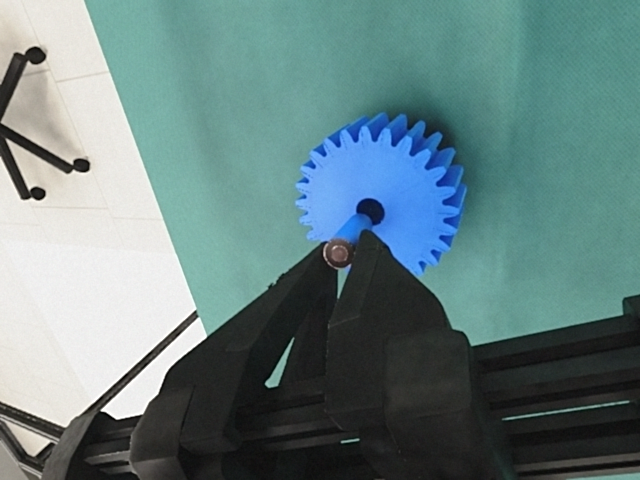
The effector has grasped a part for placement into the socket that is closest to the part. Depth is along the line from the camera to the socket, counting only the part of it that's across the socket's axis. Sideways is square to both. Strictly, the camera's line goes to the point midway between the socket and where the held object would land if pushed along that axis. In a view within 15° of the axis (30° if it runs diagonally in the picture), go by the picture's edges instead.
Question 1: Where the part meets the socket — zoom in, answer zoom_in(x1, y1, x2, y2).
zoom_in(280, 190, 390, 300)
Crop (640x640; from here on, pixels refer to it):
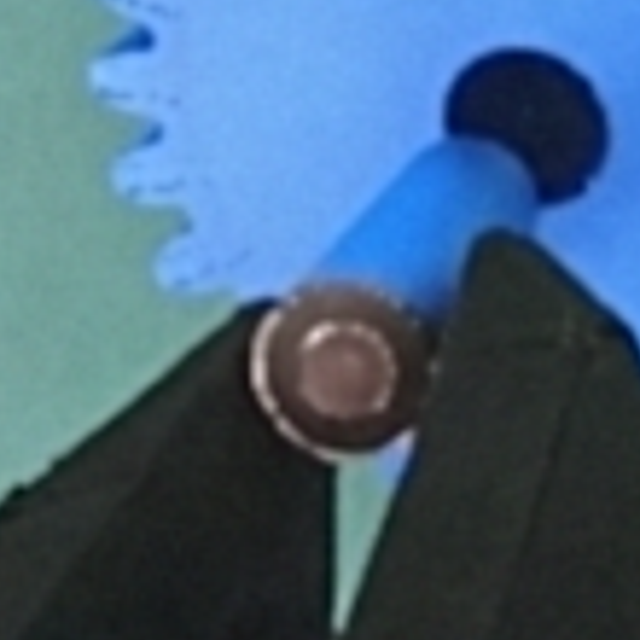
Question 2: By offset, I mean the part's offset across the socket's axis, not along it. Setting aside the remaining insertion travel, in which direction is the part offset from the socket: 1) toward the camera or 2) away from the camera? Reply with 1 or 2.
2
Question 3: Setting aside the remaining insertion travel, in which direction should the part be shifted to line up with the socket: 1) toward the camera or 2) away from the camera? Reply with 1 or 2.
1
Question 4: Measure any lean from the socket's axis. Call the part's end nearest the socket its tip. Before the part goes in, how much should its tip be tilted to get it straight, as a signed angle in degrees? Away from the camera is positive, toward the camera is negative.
-18°
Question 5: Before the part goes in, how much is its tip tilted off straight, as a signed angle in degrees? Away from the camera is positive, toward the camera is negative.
+18°
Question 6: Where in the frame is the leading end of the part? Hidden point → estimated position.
(466, 207)
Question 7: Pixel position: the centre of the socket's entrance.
(525, 128)
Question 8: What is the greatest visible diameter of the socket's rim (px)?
165 px
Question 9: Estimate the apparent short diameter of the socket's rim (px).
142 px
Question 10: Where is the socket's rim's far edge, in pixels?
(482, 184)
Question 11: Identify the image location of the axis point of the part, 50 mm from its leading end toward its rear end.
(345, 371)
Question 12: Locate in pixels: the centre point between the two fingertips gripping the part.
(394, 299)
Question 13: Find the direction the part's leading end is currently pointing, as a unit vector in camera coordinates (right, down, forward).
[0.24, -0.24, 0.94]
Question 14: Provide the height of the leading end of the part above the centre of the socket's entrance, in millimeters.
5.5 mm
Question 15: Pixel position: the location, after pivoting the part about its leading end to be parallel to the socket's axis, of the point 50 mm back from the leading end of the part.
(220, 534)
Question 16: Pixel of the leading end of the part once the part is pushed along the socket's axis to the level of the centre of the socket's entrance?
(487, 179)
